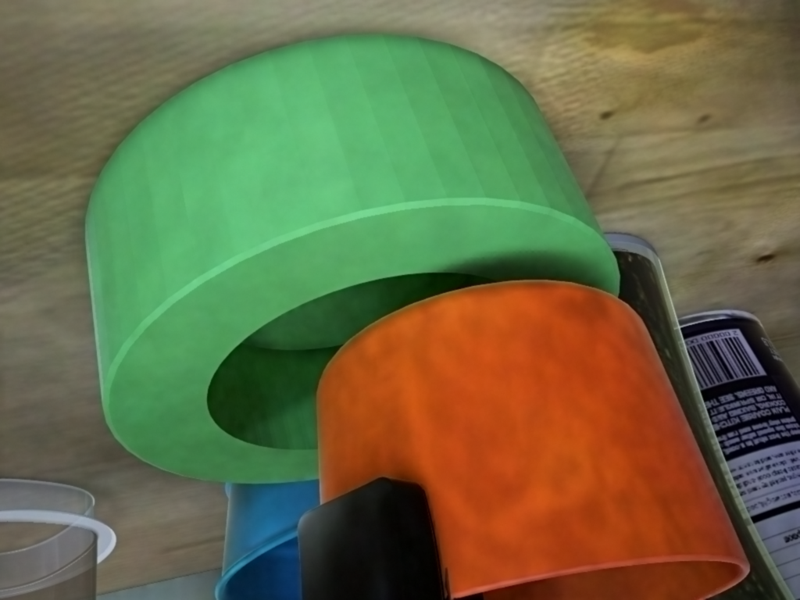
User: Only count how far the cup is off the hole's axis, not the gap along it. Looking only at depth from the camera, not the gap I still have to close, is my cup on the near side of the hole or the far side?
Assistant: It's on the near side.
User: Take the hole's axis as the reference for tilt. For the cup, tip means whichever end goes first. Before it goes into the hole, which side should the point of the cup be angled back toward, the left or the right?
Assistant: It should be angled back toward the left.
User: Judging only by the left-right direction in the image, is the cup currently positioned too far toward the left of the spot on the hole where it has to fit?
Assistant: No
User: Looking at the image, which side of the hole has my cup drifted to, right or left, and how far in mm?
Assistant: Right, 21 mm
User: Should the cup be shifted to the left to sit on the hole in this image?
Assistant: Yes
